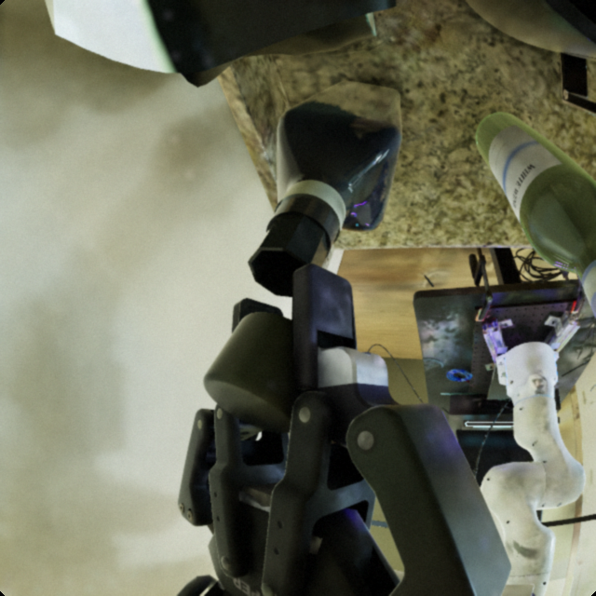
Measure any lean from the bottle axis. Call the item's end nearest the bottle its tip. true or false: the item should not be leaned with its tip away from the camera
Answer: true
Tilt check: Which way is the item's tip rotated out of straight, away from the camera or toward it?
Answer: The tip is rotated 3.5° away from the camera.
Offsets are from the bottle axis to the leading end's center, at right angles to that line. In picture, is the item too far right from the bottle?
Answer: Yes
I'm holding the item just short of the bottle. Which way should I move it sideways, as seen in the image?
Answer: Left.
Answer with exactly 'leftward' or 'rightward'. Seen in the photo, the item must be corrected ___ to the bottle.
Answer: leftward
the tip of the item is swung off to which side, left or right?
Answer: right
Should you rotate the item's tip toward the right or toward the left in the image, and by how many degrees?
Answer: Toward the left, 4.9°
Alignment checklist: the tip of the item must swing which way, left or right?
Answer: left
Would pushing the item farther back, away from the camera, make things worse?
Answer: Yes
